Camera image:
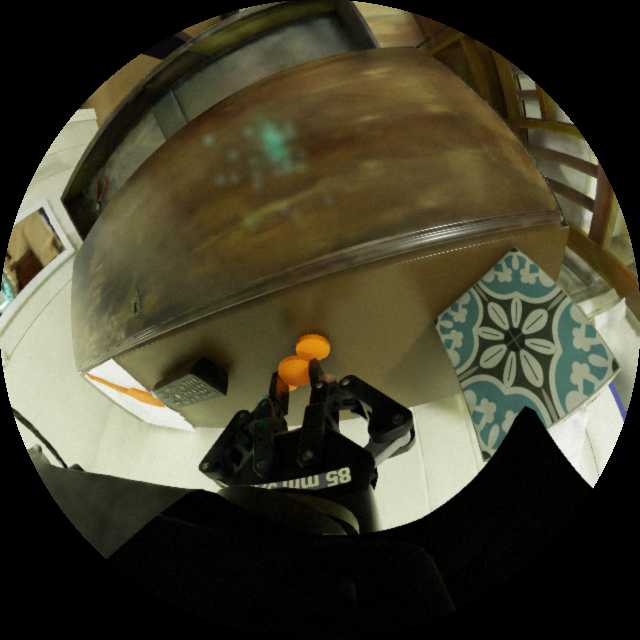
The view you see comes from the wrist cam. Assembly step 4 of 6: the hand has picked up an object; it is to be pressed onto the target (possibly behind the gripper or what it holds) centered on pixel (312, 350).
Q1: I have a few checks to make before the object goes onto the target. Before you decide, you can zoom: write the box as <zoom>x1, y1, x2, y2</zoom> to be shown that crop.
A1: <zoom>240, 310, 340, 410</zoom>
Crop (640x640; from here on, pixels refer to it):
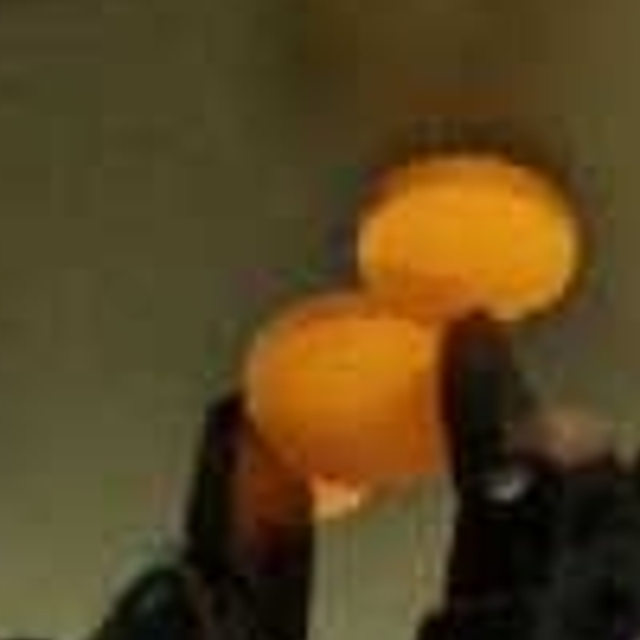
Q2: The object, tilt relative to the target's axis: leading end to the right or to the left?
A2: Left
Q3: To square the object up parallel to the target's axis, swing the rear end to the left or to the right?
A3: Left
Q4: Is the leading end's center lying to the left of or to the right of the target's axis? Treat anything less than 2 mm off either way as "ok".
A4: Left
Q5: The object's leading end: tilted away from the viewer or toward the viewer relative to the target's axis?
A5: Away
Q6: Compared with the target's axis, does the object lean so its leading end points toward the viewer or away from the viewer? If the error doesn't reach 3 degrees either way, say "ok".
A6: Away
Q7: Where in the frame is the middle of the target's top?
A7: [465, 261]
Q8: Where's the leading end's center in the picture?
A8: [360, 377]
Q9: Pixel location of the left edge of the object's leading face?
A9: [245, 376]
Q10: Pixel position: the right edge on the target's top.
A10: [573, 268]
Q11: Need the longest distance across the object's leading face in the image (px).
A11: 230 px
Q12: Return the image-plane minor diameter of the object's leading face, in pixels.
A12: 169 px
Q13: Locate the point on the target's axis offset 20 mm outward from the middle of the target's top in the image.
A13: [460, 372]
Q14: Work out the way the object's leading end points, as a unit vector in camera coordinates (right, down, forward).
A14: [-0.12, -0.49, 0.86]
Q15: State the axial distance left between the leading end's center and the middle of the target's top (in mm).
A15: 21 mm
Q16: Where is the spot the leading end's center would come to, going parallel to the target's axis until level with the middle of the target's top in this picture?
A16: [371, 261]
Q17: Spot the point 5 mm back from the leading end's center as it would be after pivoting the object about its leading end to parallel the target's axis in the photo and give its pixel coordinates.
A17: [357, 407]
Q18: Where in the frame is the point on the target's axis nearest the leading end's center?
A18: [460, 377]
